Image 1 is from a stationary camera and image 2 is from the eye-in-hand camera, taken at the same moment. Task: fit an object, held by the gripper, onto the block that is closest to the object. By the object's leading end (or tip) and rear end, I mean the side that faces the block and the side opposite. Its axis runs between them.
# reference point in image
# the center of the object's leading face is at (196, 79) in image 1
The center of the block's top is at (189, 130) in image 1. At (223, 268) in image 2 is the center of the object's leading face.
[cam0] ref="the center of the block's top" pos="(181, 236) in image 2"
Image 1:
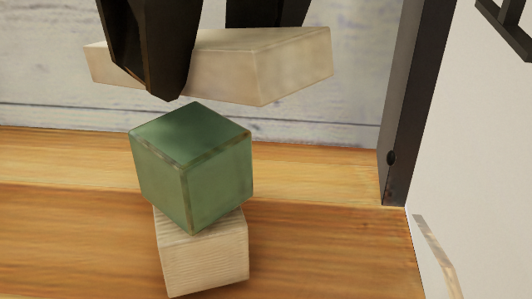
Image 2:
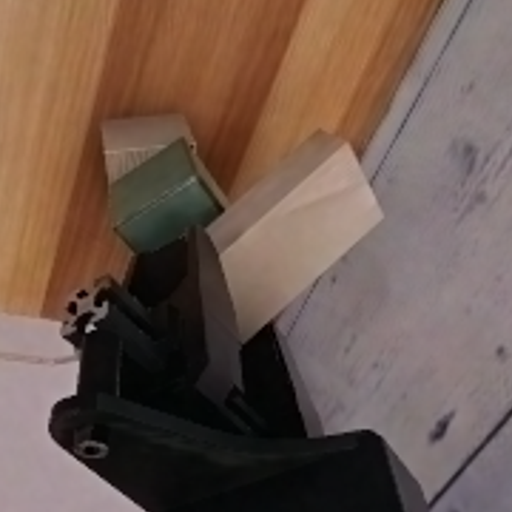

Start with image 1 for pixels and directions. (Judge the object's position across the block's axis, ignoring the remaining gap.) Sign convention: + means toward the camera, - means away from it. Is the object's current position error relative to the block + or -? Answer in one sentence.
The error is -.
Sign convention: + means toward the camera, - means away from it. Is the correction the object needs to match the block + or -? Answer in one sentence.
The correction is +.
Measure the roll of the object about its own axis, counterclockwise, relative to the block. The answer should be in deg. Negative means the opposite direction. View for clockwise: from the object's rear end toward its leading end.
1.1
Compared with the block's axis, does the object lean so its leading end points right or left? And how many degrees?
5.4° right
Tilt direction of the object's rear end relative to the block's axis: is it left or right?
Left
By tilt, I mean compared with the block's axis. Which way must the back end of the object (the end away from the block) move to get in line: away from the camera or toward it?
Toward it
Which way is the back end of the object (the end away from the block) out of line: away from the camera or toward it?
Away from the camera
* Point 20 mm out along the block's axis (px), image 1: (182, 74)
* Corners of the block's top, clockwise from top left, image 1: (124, 130), (195, 98), (254, 130), (181, 170)
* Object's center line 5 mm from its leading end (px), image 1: (192, 64)
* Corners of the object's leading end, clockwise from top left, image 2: (71, 347), (318, 126), (356, 200), (136, 397)
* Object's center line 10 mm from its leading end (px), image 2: (239, 284)
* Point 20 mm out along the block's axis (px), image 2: (192, 274)
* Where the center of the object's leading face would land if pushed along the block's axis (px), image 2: (214, 245)
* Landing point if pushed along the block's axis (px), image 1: (199, 112)
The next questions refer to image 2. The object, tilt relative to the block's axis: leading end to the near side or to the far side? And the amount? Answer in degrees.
0.6° to the far side
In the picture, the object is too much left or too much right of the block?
Too much right
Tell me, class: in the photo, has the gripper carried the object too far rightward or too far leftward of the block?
It has carried it too far rightward.
